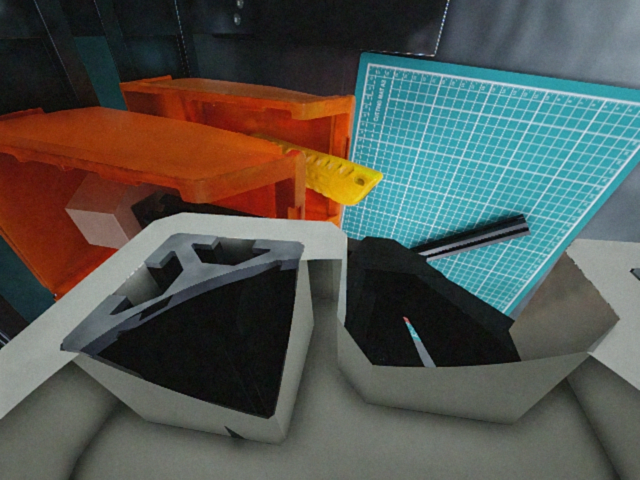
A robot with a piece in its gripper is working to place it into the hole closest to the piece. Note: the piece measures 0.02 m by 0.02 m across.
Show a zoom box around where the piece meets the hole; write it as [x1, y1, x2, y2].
[90, 160, 200, 270]
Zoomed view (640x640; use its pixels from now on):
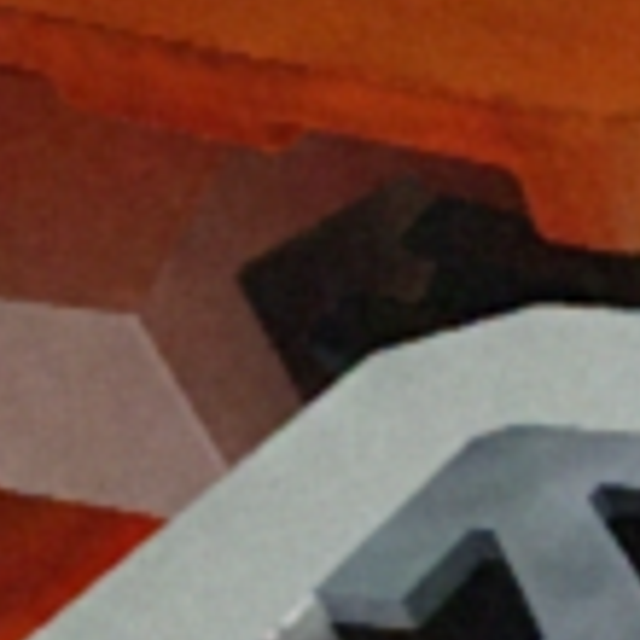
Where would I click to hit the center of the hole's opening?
(377, 316)
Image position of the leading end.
(436, 332)
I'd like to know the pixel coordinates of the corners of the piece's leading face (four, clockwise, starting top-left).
(445, 188), (554, 325), (428, 471), (298, 341)
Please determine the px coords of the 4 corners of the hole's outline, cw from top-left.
(230, 271), (414, 168), (499, 353), (339, 467)
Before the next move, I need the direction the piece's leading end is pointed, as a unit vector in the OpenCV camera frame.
[-0.92, -0.23, 0.33]
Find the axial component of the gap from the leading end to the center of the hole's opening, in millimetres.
3 mm
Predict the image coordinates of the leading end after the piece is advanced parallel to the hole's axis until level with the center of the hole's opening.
(410, 329)
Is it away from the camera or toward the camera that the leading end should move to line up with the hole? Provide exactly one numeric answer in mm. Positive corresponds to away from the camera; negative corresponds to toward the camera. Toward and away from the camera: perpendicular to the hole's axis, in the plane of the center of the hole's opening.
-4
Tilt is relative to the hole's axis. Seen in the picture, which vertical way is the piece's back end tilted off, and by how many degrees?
Down, 7°
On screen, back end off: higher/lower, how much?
Lower, 7°
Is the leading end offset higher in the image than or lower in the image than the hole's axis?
lower
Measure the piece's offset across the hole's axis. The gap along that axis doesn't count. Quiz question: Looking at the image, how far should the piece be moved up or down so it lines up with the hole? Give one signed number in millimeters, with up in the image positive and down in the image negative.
+1 mm
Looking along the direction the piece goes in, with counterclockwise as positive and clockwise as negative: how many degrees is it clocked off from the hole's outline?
18°
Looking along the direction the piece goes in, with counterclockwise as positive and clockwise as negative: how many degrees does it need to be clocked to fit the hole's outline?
-18°
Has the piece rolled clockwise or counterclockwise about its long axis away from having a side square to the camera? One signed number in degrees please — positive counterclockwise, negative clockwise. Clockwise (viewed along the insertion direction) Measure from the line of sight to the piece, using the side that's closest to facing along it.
-28
